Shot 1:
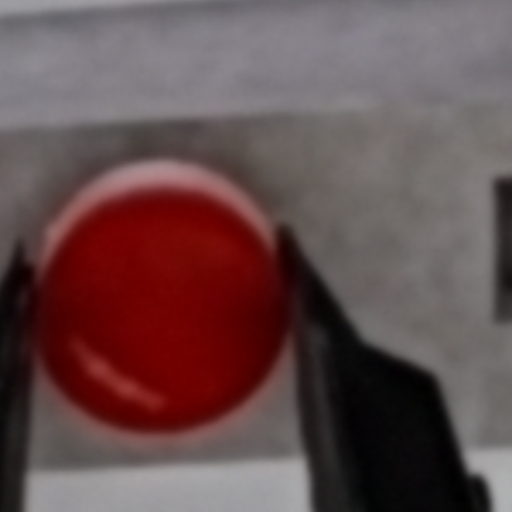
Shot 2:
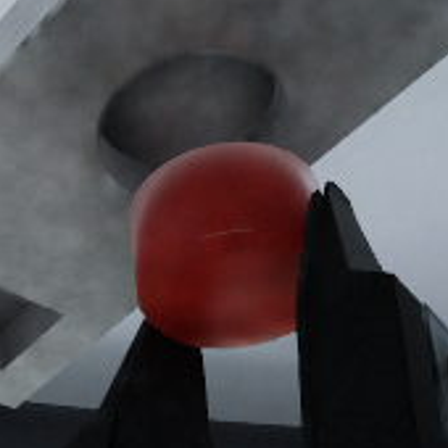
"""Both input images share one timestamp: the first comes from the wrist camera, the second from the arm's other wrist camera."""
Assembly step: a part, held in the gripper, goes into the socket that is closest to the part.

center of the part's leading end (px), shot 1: x=160, y=270
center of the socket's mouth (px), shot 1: x=154, y=269
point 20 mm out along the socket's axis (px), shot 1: x=141, y=334
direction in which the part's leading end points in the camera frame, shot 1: [-0.10, -0.24, 0.97]
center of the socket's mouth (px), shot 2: x=195, y=132
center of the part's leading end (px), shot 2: x=226, y=211
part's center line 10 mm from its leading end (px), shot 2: x=235, y=260
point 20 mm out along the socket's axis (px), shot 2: x=219, y=216
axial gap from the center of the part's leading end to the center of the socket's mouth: 13 mm
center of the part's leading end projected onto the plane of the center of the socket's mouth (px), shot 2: x=209, y=156
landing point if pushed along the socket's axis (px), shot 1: x=166, y=231
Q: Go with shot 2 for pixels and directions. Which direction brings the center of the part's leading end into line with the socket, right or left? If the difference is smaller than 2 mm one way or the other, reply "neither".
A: neither
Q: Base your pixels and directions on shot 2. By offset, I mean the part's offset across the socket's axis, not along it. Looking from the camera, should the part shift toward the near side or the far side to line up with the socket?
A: Near side
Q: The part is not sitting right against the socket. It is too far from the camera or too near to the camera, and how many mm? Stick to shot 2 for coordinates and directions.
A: Too far from the camera, by 6 mm.
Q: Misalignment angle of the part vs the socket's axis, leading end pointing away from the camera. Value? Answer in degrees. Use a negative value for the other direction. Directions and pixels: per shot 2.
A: -3
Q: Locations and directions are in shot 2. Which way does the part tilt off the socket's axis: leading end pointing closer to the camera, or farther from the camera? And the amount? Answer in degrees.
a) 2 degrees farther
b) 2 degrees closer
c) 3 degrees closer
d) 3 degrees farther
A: c
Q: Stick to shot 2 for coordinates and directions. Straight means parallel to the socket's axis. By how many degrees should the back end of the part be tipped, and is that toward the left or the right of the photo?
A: 5°, toward the right.
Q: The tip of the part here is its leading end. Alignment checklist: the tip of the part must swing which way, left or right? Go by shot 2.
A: left
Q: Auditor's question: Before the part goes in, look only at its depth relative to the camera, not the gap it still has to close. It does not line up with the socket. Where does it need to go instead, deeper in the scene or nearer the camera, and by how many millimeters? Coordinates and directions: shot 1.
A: Deeper in the scene, 6 mm
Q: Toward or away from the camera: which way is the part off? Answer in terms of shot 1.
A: Toward the camera
